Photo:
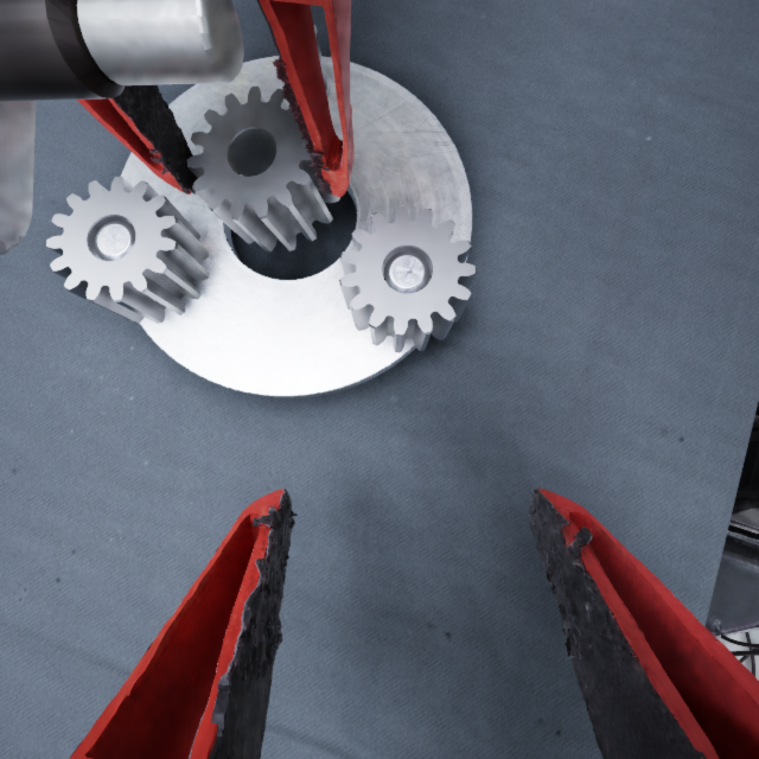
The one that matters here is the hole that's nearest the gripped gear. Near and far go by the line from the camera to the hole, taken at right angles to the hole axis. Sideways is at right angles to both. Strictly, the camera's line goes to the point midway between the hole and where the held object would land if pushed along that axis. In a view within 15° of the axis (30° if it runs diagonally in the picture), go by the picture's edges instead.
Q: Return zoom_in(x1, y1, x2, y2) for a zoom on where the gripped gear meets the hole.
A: zoom_in(120, 40, 410, 330)
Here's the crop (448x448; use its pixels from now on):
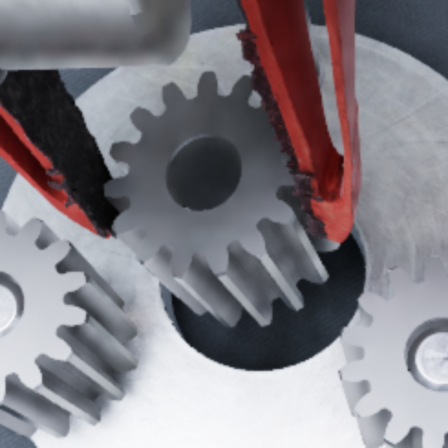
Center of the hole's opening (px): (262, 271)
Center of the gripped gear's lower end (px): (251, 239)
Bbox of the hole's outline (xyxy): [160, 176, 365, 370]
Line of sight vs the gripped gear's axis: 34°
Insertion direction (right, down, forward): [0.02, 0.14, 0.99]
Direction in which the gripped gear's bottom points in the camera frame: [0.14, 0.09, 0.99]
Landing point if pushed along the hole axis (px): (260, 262)

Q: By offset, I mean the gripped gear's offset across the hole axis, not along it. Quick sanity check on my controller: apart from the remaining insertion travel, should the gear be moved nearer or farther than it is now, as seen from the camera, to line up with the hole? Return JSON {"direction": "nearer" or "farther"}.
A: {"direction": "nearer"}

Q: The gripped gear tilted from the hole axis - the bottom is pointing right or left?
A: Right

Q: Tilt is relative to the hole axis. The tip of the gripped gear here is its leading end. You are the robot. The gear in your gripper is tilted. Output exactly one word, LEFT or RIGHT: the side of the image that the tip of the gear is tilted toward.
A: RIGHT
